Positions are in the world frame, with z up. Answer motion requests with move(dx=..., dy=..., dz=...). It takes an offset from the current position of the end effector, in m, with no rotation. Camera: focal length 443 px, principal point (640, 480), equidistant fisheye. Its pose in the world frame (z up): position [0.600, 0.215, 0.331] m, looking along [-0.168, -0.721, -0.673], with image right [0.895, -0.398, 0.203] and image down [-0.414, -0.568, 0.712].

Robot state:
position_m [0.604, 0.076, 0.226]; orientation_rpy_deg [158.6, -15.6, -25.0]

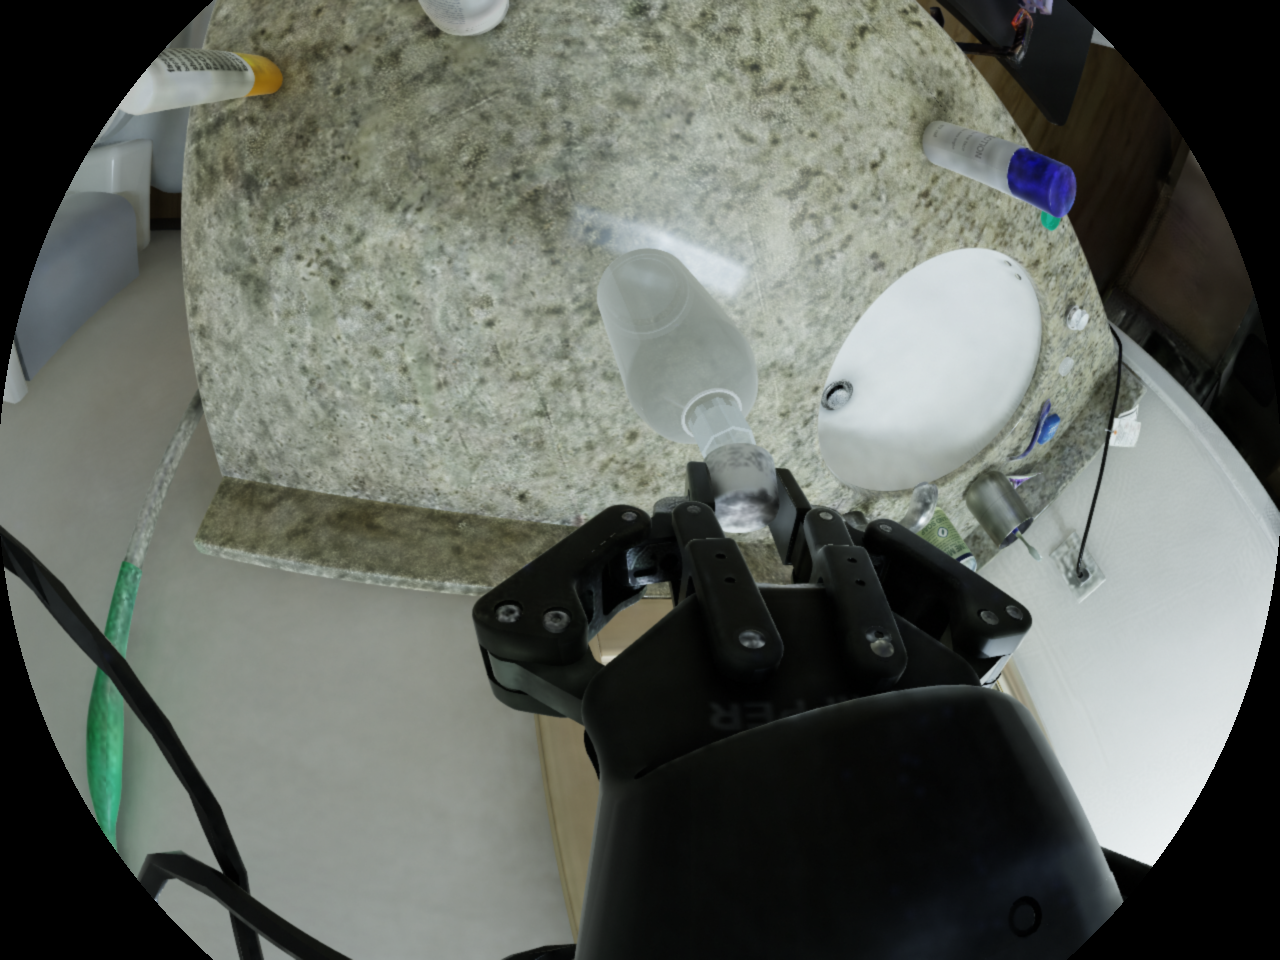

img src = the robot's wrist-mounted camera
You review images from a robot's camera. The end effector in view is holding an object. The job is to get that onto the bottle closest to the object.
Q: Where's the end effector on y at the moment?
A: 0.076
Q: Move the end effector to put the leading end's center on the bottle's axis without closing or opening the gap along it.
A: move(dx=0.000, dy=0.003, dz=0.000)
